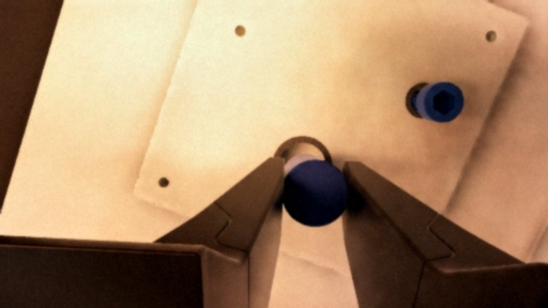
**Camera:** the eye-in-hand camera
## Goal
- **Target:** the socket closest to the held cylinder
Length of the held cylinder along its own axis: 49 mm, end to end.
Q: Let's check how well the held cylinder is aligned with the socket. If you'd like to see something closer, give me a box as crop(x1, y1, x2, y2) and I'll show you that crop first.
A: crop(230, 90, 400, 260)
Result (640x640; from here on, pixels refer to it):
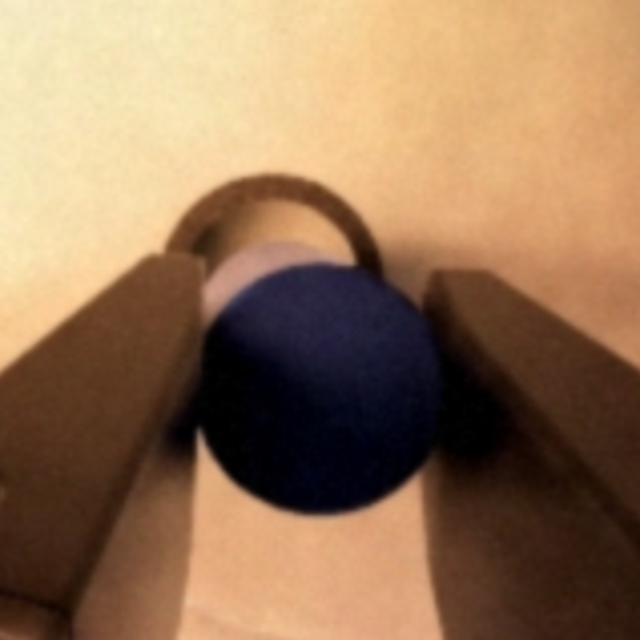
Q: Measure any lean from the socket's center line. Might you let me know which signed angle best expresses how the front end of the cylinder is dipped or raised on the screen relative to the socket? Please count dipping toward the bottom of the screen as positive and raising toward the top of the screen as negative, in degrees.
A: +6°
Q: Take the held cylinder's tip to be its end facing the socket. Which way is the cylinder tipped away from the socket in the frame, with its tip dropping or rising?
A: dropping
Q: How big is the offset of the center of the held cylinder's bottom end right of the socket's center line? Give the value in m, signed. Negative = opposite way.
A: 0.0007
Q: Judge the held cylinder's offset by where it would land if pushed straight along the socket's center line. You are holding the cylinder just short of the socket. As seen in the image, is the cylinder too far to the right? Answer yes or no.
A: Yes
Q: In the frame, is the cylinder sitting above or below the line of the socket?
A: Below
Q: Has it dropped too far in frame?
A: Yes
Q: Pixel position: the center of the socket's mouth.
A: (270, 286)
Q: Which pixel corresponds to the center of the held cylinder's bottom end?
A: (281, 325)
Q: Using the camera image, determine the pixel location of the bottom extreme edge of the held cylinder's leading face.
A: (281, 410)
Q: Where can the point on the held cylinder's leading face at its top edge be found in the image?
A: (282, 239)
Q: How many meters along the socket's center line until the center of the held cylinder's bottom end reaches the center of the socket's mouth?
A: Hard to tell from nearly end-on: probably 0.0000 to 0.0100 m. A side view would settle it.
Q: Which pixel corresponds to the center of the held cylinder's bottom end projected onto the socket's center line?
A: (274, 298)
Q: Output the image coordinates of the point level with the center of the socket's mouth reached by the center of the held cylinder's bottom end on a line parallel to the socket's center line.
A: (277, 312)
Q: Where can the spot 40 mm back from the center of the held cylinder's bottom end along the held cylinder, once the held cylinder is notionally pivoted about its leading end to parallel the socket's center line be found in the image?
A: (320, 437)
